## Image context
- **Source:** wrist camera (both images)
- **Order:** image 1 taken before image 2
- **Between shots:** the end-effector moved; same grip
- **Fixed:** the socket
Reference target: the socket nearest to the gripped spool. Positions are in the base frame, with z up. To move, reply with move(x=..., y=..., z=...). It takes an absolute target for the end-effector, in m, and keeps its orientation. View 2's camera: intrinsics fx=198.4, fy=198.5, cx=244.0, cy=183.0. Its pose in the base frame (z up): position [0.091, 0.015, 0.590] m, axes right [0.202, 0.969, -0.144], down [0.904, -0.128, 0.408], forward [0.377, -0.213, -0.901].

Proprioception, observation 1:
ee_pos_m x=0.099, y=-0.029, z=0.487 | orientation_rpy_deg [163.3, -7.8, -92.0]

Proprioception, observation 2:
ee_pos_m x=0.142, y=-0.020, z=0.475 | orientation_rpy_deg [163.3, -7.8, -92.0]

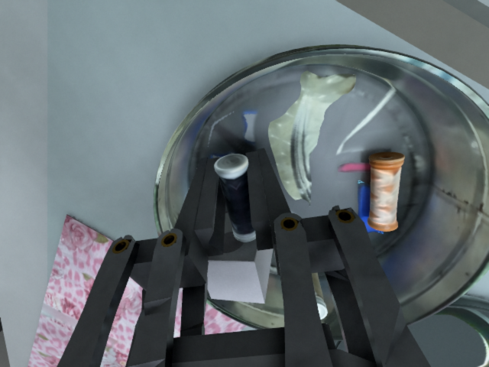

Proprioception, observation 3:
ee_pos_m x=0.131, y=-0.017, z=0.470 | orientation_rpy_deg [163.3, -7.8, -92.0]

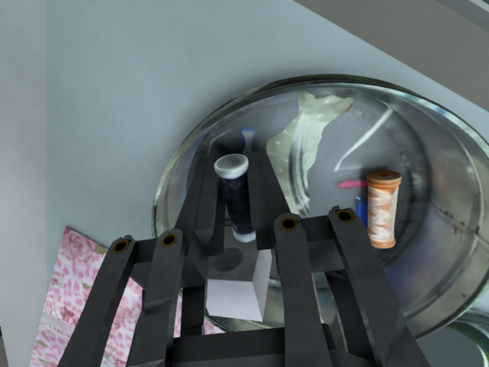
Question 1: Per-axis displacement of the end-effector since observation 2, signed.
x=-0.011, y=0.003, z=-0.005
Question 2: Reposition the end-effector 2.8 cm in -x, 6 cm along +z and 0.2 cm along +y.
move(x=0.103, y=-0.015, z=0.530)
